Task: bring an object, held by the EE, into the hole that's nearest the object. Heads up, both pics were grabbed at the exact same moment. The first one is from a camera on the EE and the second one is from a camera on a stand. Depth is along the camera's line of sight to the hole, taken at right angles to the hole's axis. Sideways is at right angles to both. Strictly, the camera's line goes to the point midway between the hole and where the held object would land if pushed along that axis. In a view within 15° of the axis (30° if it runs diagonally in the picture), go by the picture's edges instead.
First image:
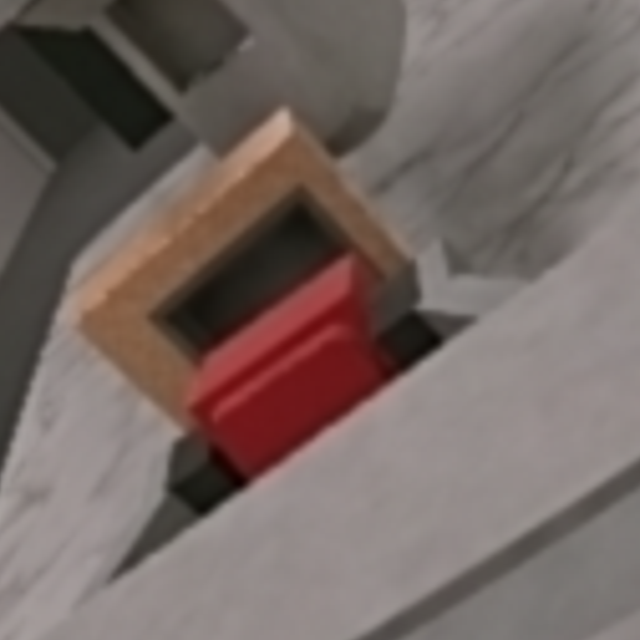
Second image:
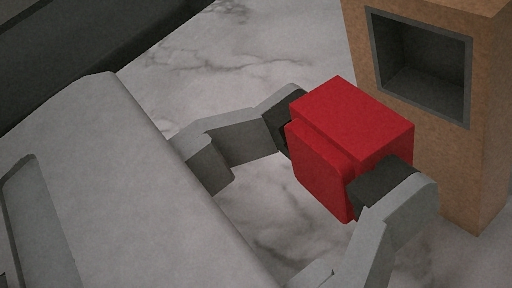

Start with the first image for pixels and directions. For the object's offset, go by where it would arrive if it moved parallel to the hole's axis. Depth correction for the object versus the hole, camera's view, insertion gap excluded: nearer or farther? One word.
farther
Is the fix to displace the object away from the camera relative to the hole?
Yes
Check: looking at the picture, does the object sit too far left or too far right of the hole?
Too far right
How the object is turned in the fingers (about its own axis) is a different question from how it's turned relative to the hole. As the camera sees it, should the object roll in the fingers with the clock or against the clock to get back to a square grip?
against the clock
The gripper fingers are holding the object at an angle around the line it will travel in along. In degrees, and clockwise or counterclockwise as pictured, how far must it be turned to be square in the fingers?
2.2 degrees, counterclockwise
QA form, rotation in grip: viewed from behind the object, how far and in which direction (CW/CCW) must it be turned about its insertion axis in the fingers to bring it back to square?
2.2° CCW
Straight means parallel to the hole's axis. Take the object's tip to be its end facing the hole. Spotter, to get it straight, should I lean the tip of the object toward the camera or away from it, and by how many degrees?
Toward the camera, 1.8°
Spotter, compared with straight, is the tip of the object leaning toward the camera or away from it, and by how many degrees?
Away from the camera, 1.8°
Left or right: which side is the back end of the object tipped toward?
Left
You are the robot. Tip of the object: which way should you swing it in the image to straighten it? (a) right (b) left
b
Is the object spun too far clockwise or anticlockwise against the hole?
clockwise
